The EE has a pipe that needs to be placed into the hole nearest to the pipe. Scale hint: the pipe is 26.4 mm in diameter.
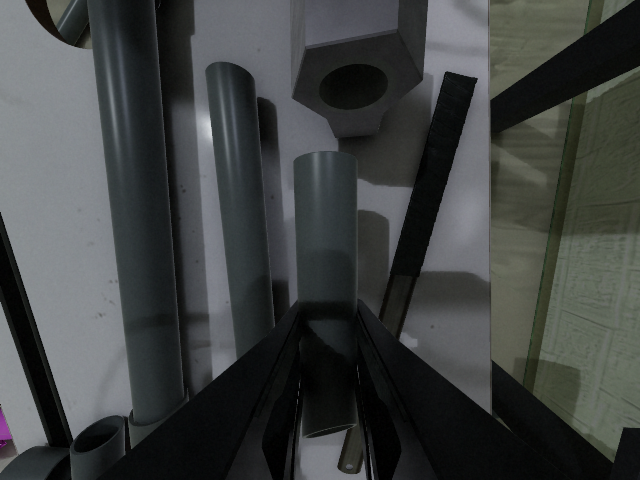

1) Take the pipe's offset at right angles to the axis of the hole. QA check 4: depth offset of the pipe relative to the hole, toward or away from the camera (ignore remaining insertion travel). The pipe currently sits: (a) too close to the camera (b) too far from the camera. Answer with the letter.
a
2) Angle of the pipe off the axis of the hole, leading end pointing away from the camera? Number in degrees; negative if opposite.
1
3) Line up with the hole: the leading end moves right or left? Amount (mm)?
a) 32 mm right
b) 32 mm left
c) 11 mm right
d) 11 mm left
c
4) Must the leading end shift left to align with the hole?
no
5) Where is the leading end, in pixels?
[325, 162]
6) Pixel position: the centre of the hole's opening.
[352, 90]
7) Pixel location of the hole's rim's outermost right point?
[387, 88]
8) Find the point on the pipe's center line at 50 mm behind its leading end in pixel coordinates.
[326, 279]
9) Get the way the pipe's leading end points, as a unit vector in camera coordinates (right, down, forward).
[-0.02, -0.99, -0.10]
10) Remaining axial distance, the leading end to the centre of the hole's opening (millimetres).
29 mm
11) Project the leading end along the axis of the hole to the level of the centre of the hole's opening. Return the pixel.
[325, 85]
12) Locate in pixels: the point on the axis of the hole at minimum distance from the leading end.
[350, 164]
